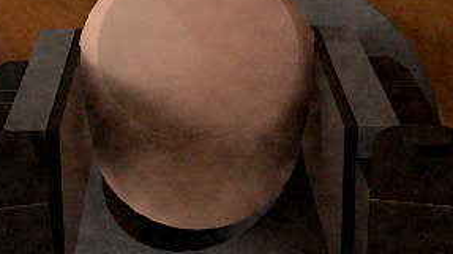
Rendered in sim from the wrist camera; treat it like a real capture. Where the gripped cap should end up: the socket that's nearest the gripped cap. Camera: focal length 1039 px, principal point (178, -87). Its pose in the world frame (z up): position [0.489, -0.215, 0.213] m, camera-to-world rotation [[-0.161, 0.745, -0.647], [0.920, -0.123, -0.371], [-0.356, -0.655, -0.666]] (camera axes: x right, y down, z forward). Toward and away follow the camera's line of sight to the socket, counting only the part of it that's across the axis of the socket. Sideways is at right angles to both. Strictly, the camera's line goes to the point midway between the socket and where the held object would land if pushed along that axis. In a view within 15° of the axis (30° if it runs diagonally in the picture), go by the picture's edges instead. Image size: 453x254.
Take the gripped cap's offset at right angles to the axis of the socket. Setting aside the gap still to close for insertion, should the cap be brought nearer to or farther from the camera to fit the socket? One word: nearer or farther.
farther

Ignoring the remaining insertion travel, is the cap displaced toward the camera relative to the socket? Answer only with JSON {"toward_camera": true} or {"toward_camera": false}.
{"toward_camera": true}

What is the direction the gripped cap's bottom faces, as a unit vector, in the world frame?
[-0.11, -0.37, -0.92]

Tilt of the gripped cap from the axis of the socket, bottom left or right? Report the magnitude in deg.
left, 13°

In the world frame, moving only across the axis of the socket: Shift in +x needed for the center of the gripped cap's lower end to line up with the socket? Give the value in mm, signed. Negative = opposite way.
+0.3

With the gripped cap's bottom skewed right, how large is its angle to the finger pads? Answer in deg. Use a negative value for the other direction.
0

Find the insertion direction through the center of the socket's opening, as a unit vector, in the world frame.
[0.00, 0.00, -1.00]

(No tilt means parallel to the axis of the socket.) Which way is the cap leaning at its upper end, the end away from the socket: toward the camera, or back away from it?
Toward the camera

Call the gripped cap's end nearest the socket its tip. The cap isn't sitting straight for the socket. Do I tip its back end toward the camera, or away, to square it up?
Away
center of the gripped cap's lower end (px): (196, 124)
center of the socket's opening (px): (196, 152)
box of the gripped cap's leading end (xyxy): [91, 31, 300, 228]
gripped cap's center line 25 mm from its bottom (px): (197, 53)
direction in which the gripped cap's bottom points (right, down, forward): [0.01, 0.57, 0.82]
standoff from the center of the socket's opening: 8.3 mm
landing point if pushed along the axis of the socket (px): (213, 150)
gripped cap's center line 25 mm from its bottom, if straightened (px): (136, 34)
